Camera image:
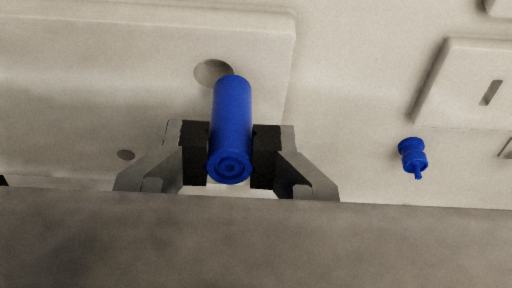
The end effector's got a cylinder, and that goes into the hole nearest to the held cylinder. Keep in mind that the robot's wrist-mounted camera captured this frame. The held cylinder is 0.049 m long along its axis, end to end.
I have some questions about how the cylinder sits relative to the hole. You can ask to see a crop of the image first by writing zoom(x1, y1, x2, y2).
zoom(130, 0, 340, 210)
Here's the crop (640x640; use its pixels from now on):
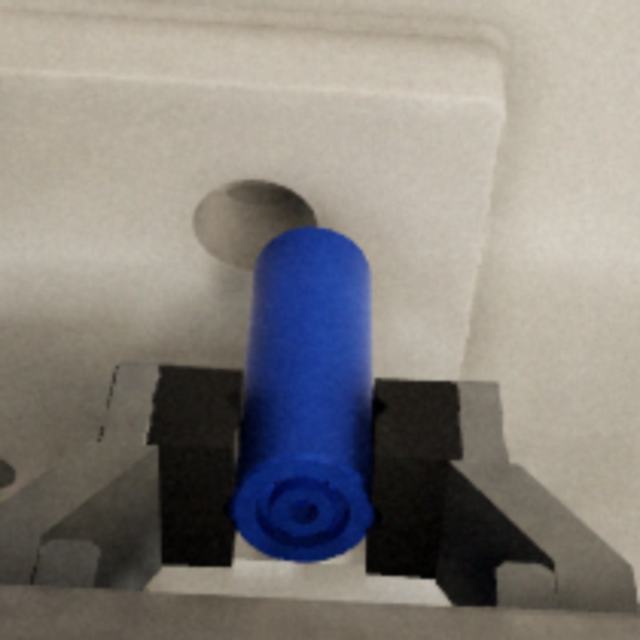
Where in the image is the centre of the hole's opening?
x=255, y=227
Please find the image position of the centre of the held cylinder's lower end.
x=312, y=276
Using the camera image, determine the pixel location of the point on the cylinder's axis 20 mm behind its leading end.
x=308, y=361
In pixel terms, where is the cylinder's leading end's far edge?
x=308, y=325
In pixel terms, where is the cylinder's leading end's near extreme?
x=316, y=225
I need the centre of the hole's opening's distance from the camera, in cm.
21.1 cm
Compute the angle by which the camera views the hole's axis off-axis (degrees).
44
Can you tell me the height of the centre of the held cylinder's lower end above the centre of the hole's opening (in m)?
0.0048
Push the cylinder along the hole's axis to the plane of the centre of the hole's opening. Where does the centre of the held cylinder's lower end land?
x=313, y=251
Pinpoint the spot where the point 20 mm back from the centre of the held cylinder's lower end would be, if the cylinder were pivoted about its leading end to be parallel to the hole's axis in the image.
x=307, y=387
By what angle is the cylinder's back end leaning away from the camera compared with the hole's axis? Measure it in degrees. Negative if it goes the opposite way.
-13
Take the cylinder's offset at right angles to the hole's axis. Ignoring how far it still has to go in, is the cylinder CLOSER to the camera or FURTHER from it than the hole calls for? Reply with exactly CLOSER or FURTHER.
FURTHER
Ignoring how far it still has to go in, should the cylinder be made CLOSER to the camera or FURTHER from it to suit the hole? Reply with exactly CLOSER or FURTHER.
CLOSER
